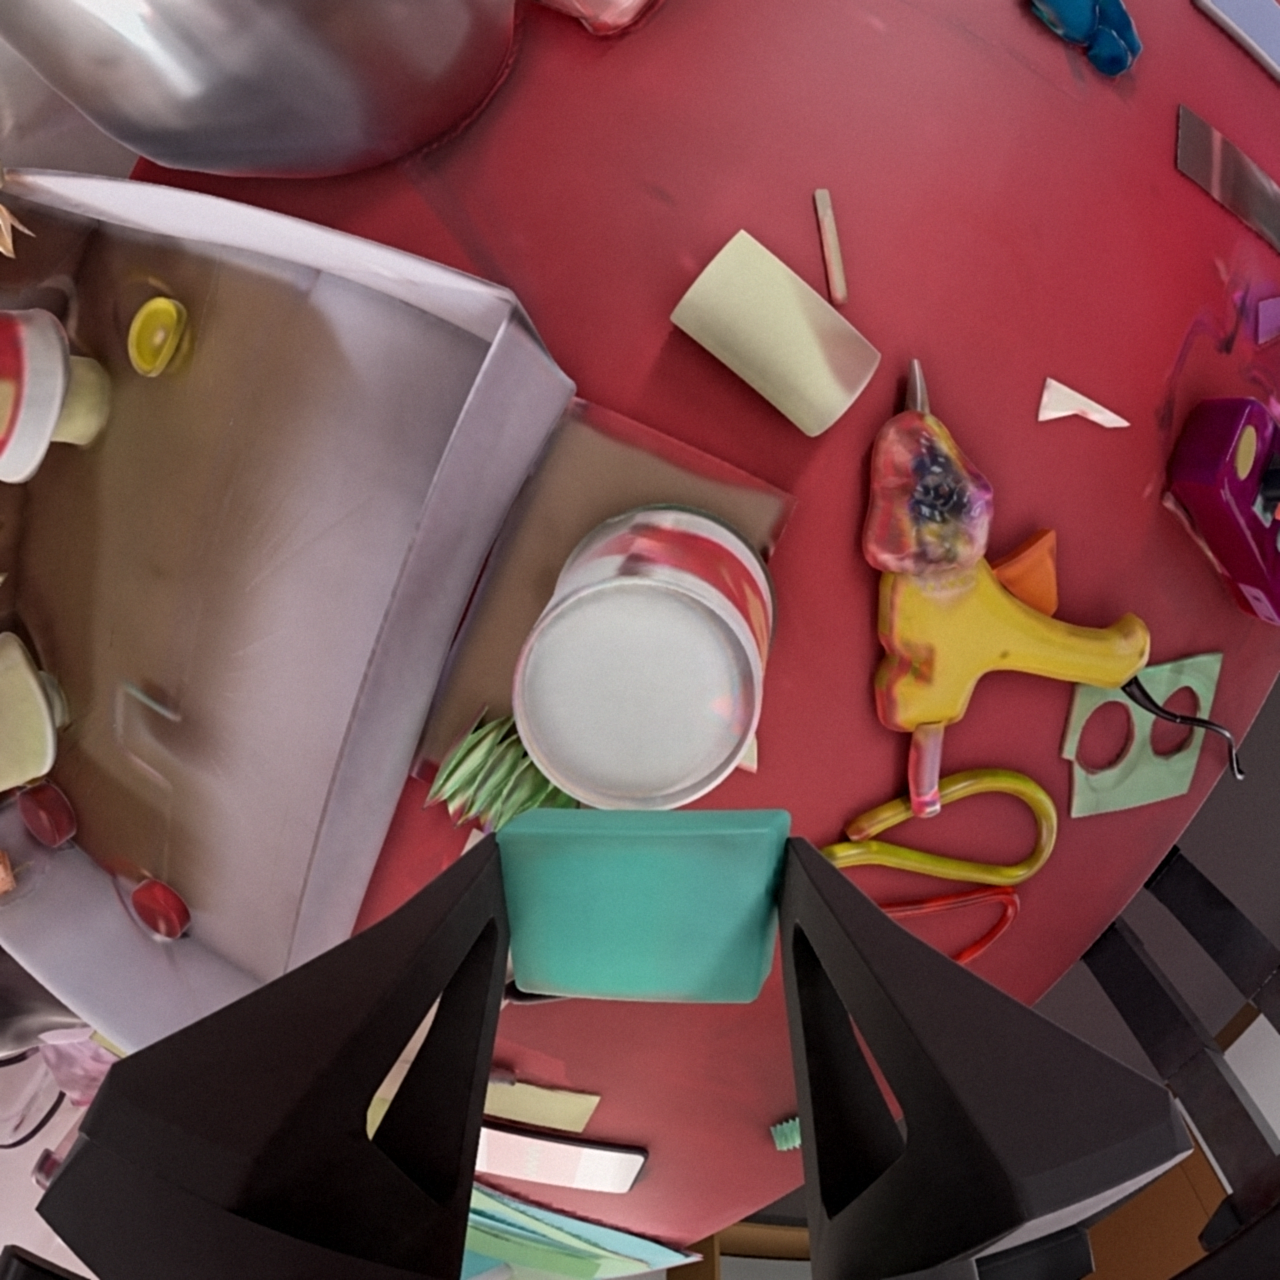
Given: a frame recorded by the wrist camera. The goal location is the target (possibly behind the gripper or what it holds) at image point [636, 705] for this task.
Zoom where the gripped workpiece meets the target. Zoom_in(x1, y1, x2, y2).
zoom_in(440, 490, 1030, 1080)
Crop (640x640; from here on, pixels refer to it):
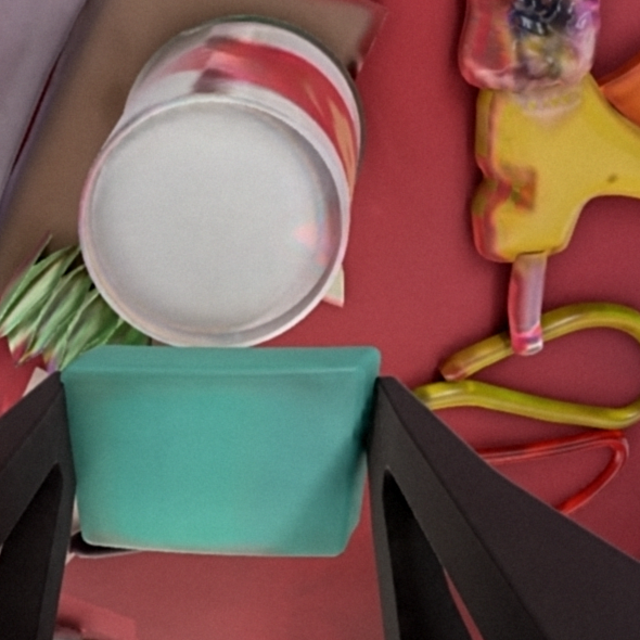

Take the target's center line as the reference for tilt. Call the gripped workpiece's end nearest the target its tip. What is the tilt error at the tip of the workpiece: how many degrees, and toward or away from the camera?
2° away from the camera

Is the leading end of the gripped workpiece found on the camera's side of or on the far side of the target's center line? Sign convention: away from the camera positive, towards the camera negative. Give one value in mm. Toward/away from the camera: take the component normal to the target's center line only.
+26.3

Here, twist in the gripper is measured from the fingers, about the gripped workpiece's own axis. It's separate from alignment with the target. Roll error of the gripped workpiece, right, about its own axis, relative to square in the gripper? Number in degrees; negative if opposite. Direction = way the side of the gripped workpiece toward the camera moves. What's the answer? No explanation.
-1

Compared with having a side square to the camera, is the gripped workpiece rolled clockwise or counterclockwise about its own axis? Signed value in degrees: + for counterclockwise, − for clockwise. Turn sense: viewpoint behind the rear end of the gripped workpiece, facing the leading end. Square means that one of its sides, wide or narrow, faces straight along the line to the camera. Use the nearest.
+1

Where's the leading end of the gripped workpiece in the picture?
[233, 446]

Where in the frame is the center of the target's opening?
[213, 233]

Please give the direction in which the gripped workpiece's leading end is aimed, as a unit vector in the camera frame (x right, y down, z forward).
[0.03, -0.25, 0.97]

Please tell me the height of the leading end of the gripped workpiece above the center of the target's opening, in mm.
31.0 mm

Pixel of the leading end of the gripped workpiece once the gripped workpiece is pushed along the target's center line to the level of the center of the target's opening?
[235, 350]
